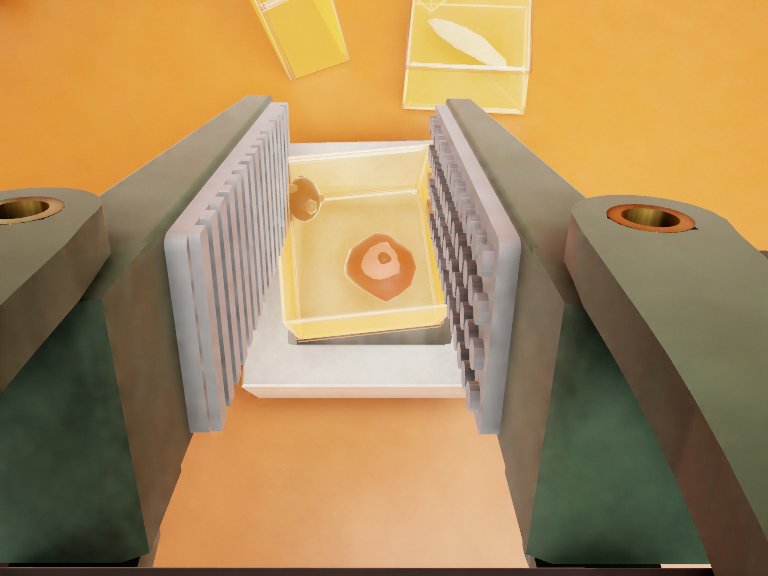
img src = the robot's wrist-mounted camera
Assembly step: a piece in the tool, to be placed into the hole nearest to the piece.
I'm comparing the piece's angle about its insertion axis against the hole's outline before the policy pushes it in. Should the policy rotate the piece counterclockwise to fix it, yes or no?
No.
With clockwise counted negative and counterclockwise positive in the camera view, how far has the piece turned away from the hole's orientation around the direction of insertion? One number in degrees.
+7°
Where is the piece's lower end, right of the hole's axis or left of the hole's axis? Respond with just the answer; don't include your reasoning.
left
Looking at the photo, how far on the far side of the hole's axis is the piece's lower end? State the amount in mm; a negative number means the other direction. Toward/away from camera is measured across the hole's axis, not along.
-0.5
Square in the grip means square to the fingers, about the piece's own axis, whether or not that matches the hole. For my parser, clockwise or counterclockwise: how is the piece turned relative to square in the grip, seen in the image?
counterclockwise
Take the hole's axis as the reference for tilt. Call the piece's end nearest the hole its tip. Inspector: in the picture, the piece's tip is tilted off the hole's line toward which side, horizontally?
Left
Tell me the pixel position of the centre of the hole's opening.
(370, 261)
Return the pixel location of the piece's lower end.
(361, 261)
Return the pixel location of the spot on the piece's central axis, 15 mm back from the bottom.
(360, 230)
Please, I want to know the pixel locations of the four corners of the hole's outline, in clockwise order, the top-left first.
(296, 186), (448, 183), (452, 344), (287, 345)
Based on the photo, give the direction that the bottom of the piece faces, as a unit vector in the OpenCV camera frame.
[-0.02, 0.33, 0.94]
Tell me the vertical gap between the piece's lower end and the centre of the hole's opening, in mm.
2.6 mm
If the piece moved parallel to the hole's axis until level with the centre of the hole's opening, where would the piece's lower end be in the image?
(362, 265)
